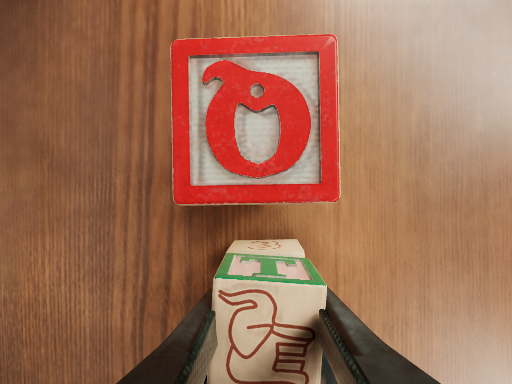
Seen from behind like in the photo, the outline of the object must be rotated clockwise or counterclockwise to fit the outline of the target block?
counterclockwise
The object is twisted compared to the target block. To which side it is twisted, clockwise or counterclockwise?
Clockwise
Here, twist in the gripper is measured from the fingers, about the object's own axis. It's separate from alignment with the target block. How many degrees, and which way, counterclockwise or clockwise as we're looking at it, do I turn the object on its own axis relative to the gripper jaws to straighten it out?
6 degrees counterclockwise
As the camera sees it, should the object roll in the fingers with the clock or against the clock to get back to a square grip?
against the clock
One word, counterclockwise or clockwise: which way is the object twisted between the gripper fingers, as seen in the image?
clockwise
